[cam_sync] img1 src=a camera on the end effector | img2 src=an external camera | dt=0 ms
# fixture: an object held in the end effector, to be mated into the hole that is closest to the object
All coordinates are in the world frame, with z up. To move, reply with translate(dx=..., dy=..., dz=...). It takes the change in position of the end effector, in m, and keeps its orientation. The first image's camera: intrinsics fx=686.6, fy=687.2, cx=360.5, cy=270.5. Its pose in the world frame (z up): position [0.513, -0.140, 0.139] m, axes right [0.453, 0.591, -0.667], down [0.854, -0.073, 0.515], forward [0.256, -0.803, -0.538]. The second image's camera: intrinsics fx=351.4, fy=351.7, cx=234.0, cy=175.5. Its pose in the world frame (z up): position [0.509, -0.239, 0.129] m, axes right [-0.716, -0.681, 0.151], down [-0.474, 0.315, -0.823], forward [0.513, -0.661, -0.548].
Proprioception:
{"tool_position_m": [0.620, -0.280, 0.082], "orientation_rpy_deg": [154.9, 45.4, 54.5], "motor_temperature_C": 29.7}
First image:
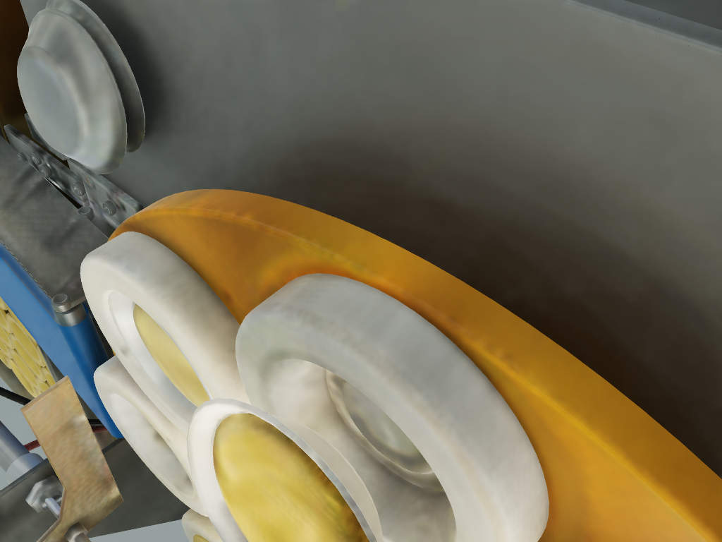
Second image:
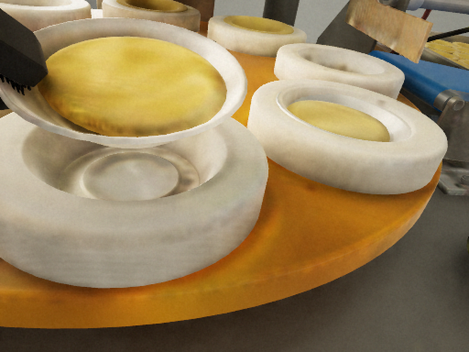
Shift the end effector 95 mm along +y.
translate(dx=0.000, dy=0.095, dz=0.000)
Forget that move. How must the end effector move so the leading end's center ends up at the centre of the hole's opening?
translate(dx=0.001, dy=0.000, dz=-0.015)
